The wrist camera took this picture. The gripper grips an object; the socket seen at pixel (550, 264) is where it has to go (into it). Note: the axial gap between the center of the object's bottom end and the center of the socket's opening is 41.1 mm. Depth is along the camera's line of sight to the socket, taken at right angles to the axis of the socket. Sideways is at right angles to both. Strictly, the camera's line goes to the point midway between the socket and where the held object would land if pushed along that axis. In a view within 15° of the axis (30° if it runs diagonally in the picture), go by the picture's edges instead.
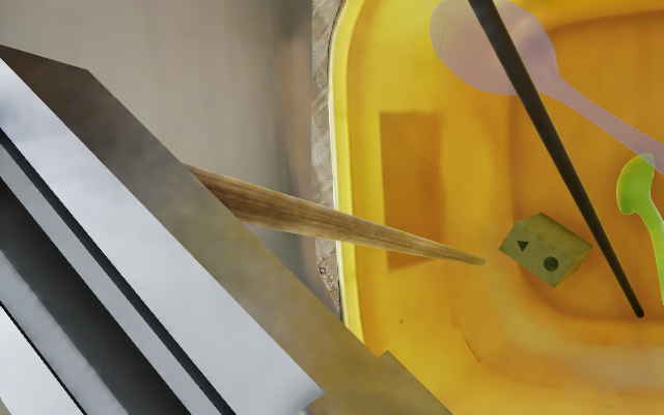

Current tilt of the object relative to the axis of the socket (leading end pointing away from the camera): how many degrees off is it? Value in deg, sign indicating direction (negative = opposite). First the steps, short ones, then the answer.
Leading end at [481, 262]
50 mm back along its center line: [437, 250]
If it were straight, that would be at [424, 288]
The difference has a component of 27.9 px nearer to the camera
At about 3.31 px/mm, that's 27.9 / 3.31 = 8.4 mm
Its back end leans asin(8.4 / 50) = 10° that way, so its leading end points further from the camera
Final answer: 10
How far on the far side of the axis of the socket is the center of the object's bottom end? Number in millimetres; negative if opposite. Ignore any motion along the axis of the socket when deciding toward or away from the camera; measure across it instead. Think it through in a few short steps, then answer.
Leading end at [481, 262], socket at [550, 264]
Gap along the axis ≈ 41.1 mm
Pushed straight in, it lands at [516, 246]
Its miss has a component of 20.9 px further from the camera
Scale that way ≈ 2.58 px/mm
Offset = 20.9 / 2.58 = 8.1 mm
Final answer: 8.1
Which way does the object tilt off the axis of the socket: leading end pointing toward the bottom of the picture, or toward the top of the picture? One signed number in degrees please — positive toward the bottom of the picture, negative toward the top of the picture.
8
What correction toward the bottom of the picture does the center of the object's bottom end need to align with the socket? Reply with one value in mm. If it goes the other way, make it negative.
12.0
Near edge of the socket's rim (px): [557, 260]
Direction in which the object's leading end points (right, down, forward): [0.42, 0.13, 0.90]
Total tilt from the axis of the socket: 13°
